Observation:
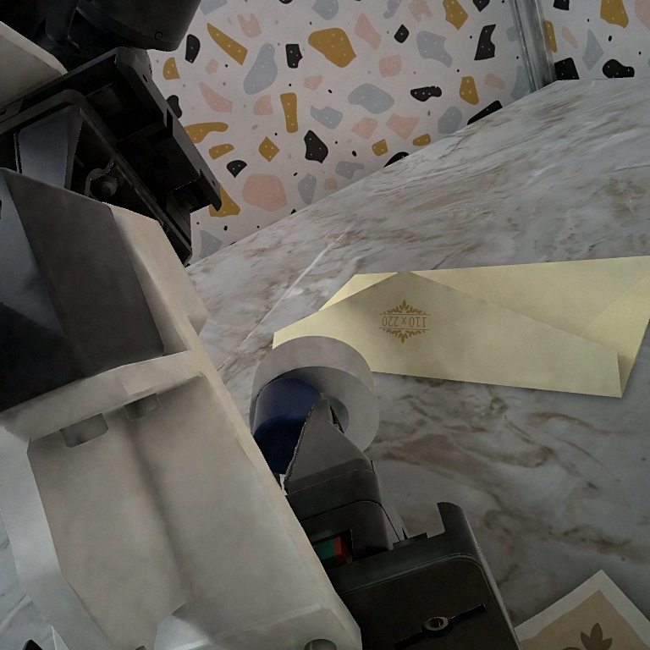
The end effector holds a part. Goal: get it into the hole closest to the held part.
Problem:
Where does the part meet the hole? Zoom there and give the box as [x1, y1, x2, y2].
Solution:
[160, 270, 390, 500]
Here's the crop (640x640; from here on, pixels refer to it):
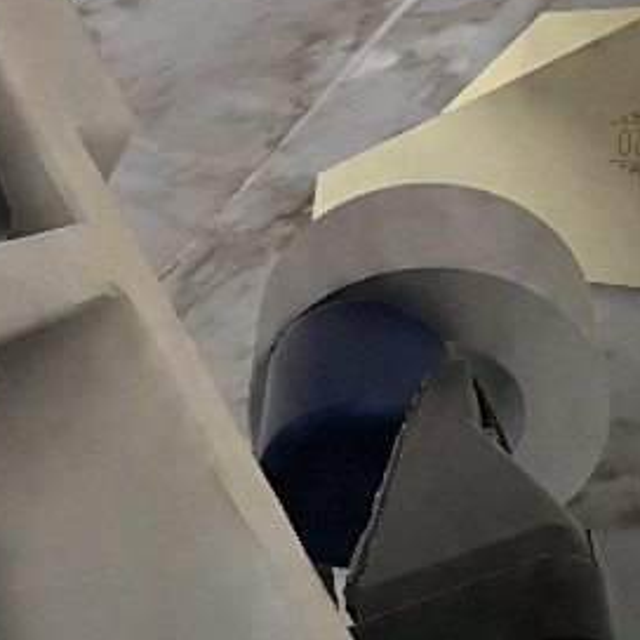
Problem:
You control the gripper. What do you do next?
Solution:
Shift the part 0.010 m right and 0.008 m to the far side. Then push it straight in.
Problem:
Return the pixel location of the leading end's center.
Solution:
(362, 377)
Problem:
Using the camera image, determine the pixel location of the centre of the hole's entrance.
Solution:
(430, 419)
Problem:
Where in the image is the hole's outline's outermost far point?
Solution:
(430, 494)
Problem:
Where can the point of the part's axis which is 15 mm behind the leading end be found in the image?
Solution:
(359, 444)
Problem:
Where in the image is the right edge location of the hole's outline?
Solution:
(526, 417)
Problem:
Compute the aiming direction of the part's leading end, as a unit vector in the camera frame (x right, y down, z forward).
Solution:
[-0.04, -0.44, 0.90]
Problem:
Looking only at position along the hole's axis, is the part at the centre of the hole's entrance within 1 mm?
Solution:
yes
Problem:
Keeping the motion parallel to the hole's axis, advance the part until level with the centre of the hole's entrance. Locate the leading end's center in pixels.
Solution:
(362, 373)
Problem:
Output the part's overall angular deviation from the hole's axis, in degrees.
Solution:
1.6
